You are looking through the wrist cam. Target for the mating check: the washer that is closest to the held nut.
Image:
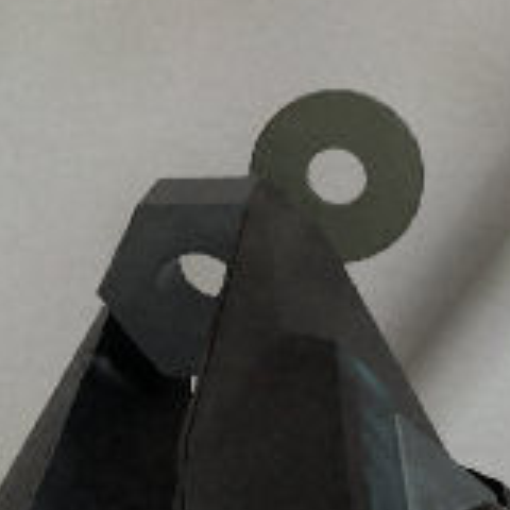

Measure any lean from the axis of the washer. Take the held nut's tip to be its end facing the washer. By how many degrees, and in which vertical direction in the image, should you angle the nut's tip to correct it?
9° down

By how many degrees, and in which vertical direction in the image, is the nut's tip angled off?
9° up

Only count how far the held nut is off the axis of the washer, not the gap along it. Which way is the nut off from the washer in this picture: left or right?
left

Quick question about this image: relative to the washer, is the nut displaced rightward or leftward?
It's displaced leftward.

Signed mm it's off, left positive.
8.6 mm

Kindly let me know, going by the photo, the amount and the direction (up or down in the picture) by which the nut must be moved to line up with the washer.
Up, 5.1 mm
